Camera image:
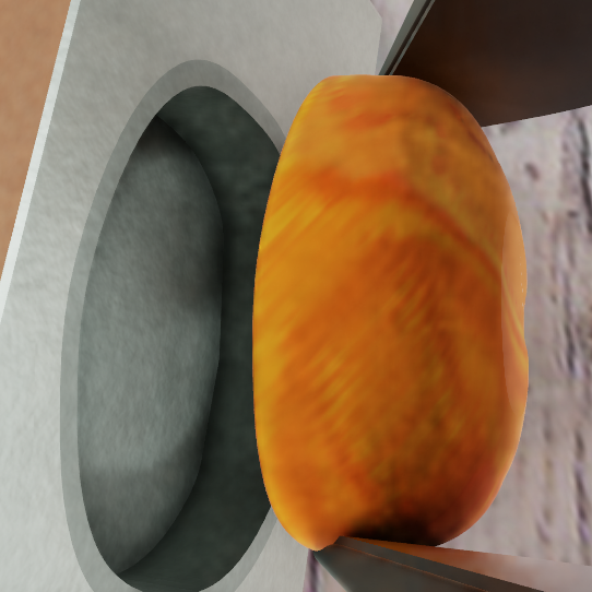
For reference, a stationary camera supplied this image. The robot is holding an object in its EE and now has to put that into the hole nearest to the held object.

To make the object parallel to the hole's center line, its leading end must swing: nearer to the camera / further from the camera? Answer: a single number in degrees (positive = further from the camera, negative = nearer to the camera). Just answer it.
-1
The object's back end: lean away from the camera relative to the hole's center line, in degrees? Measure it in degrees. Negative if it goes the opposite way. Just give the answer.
-1
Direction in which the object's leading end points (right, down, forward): [-0.91, 0.03, 0.42]
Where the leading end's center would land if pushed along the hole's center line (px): [244, 309]
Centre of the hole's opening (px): [210, 337]
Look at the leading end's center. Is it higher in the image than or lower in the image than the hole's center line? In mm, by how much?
4 mm higher
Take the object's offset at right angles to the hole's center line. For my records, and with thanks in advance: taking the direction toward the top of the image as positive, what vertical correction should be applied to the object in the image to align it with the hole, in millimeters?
-4 mm
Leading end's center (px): [341, 310]
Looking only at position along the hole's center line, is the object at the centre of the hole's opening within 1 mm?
No
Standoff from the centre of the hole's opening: 16 mm
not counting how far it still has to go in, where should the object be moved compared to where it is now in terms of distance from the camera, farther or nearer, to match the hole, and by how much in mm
nearer, 8 mm
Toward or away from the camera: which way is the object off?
Away from the camera
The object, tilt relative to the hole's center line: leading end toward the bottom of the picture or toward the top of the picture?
Down
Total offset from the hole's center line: 9 mm
